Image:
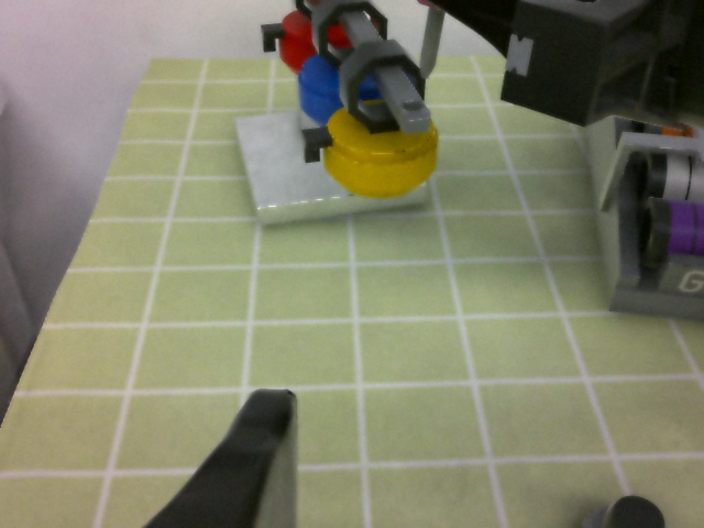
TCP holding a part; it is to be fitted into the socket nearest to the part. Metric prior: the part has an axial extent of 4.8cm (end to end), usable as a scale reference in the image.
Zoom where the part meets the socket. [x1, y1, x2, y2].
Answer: [350, 0, 510, 160]
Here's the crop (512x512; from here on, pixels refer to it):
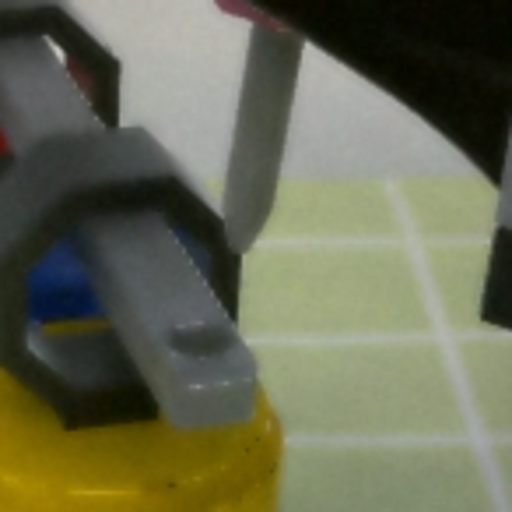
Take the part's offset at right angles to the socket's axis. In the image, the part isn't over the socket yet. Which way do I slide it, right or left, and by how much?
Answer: Left, 3.5 mm
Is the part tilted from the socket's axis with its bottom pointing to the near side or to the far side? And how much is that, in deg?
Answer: near side, 1°
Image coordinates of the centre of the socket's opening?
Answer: (199, 338)
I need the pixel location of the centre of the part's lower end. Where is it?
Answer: (239, 250)
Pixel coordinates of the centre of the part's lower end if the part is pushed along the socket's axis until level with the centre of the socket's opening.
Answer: (233, 330)
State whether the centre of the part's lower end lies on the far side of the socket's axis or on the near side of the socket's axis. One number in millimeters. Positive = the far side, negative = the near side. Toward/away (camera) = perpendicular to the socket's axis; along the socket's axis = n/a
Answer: 2.0
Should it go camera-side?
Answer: Yes.
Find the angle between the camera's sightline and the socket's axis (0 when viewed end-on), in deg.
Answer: 62°
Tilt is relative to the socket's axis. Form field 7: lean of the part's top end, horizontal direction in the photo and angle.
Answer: Right, 6°
